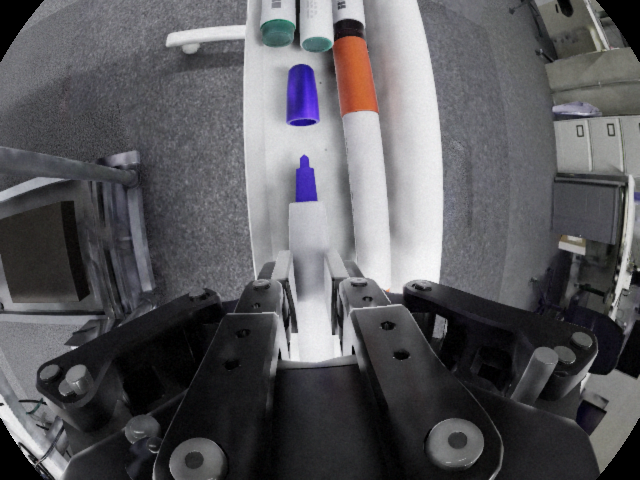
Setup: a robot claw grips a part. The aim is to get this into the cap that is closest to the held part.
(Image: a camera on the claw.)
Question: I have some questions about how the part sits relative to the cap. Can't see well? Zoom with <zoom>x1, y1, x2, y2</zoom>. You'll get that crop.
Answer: <zoom>250, 110, 380, 240</zoom>
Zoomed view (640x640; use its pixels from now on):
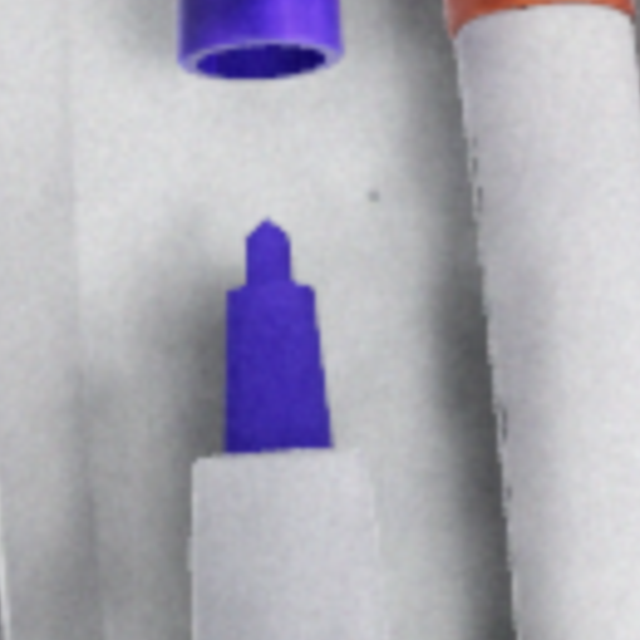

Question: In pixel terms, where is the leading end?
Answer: (266, 216)

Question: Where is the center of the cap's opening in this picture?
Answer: (260, 62)

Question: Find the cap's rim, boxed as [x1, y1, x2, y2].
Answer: [196, 44, 325, 78]

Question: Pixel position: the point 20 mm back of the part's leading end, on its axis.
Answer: (278, 433)

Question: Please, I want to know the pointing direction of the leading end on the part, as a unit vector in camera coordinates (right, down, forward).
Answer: [-0.06, -0.99, -0.10]

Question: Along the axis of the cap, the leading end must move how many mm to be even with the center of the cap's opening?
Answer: 15 mm

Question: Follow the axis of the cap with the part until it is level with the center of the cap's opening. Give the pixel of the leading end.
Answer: (259, 63)

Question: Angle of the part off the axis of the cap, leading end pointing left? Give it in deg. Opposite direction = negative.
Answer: 0

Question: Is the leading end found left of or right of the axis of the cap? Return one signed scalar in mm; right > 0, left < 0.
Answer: 0

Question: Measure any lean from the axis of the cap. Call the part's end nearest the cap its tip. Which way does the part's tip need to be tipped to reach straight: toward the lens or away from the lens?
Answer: Toward the lens, by 6°.

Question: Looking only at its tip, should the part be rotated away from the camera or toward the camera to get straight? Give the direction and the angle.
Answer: Toward the camera, 6°
